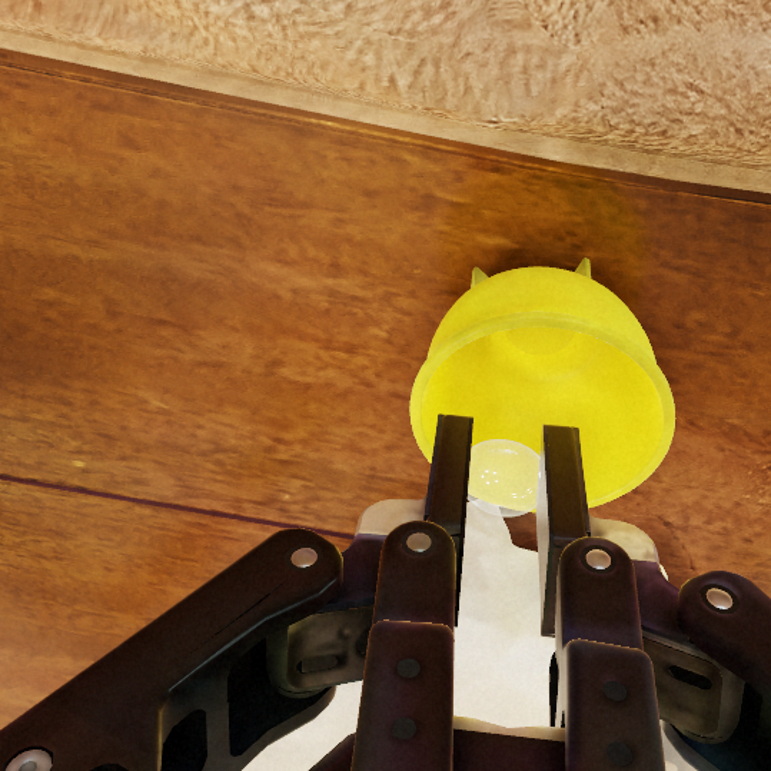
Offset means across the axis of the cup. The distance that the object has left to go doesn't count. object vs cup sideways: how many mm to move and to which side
8.0 mm, right

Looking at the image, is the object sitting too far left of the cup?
Yes

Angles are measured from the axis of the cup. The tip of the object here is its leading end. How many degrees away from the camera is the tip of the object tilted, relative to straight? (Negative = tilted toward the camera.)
3°

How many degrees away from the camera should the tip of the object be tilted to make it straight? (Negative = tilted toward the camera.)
-3°

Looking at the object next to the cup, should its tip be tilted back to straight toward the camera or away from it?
Its tip should be tilted back toward the camera.
